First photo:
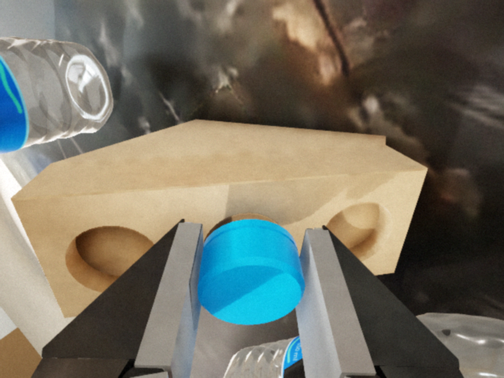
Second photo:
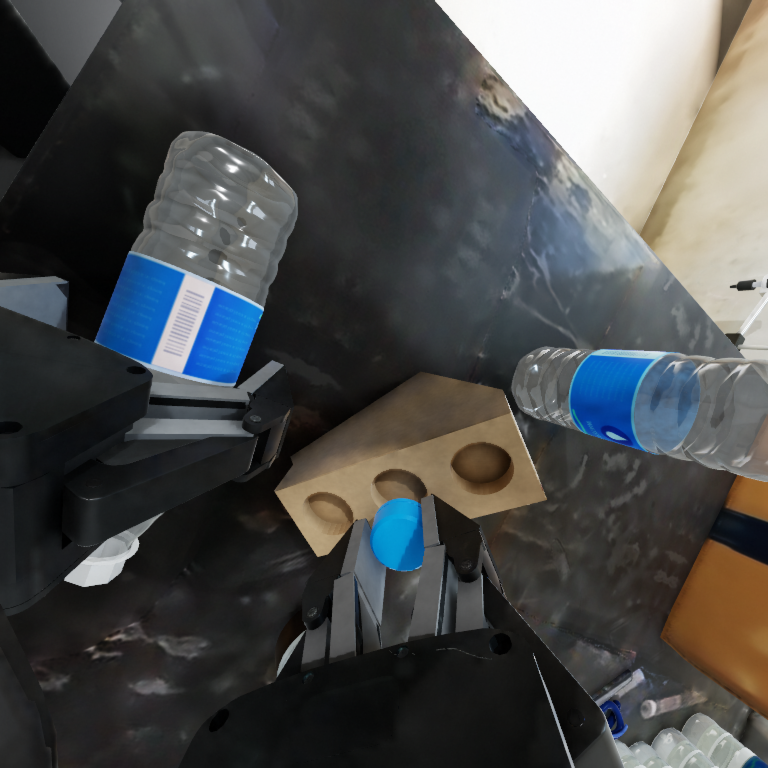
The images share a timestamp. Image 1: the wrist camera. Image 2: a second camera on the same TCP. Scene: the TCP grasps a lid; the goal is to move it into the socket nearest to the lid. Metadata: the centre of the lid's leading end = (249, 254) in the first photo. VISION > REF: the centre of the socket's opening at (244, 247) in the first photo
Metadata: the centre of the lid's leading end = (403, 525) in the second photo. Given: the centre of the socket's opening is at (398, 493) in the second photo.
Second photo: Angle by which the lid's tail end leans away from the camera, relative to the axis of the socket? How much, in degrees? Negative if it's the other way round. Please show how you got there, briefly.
If it were straight, the lid would be seen about 44° from end-on
It's seen about 33° from end-on
Its tail end leans 44 - 33 = 11° closer to the camera, so its leading end points farther from the camera
So: -11

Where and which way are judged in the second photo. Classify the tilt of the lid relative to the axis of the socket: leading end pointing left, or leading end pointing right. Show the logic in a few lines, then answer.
Leading end at (403, 525)
10 mm back along its center line: (402, 537)
If it were straight, that would be at (400, 540)
The difference has a component of 0.8 px right
At about 2.13 px/mm, that's 0.8 / 2.13 = 0.4 mm
Its tail end leans asin(0.4 / 10) = 2° that way, so its leading end points left
So: left

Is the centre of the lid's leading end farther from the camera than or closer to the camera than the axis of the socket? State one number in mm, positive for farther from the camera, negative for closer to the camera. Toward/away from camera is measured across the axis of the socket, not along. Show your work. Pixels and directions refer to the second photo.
The second photo: leading end at (403, 525), socket at (398, 493)
The first photo: leading end at (249, 254), socket at (244, 247)
Let g be the gap along the axis, d the offset away from the second photo's camera, and s the offset to the right in the second photo
s ≈ 5.5 mm
In the second photo it looks 14.3 mm out along the axis: 0.63 g + 0.78 d - 0.02 s = 14.3
In the first photo it looks 2.3 mm out along the axis: 0.65 g - 0.54 d - 0.53 s = 2.3
Solving: g = 14.0 mm, d = 7.2 mm
So: +7.2
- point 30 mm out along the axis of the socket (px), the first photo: (260, 316)
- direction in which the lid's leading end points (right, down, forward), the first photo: [-0.05, -0.58, 0.82]
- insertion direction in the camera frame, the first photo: [-0.18, -0.46, 0.87]
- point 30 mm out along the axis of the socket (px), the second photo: (389, 536)
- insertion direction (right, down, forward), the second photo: [0.18, -0.36, 0.92]
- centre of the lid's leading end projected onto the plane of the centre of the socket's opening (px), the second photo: (406, 506)
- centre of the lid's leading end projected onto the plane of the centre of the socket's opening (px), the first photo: (242, 228)

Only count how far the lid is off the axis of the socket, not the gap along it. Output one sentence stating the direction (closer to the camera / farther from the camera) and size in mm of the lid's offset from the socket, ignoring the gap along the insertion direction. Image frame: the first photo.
The lid is 8.9 mm closer to the camera.

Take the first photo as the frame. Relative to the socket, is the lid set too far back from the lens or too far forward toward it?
Too far forward toward the lens, 8.9 mm.
